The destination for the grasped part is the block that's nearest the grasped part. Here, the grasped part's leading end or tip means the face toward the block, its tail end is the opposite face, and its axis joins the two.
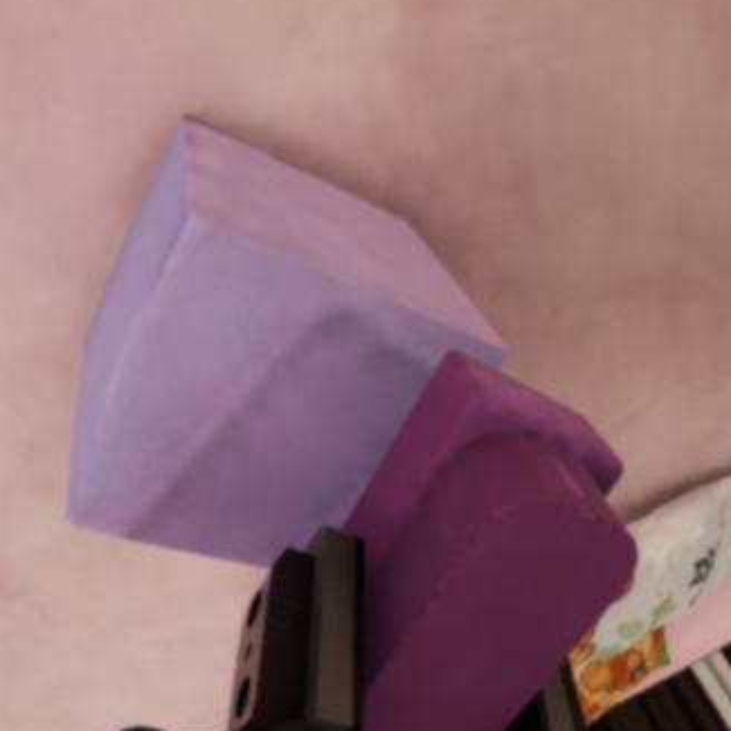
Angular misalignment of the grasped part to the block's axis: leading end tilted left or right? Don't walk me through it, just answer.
Right
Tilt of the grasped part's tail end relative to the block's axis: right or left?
Left
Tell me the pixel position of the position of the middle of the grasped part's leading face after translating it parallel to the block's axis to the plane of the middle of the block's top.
[399, 455]
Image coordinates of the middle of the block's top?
[280, 443]
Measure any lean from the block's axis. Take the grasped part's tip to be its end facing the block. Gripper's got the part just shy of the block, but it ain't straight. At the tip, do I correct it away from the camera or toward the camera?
Toward
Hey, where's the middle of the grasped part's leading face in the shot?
[432, 524]
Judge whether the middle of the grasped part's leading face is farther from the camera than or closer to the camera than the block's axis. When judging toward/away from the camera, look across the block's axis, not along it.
Farther
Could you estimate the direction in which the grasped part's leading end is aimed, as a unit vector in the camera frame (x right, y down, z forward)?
[-0.21, -0.43, 0.88]
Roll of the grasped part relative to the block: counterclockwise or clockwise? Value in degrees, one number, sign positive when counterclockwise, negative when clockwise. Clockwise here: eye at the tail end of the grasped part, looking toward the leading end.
1
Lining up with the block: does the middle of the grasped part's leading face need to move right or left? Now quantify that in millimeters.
Left, 21.1 mm
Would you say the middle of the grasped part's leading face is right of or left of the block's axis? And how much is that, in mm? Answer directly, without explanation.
Right, 21.1 mm
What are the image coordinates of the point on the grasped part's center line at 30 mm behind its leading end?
[466, 636]
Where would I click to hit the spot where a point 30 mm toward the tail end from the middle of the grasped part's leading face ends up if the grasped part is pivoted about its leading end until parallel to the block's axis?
[497, 656]
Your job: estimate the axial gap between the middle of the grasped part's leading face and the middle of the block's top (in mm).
19.9 mm
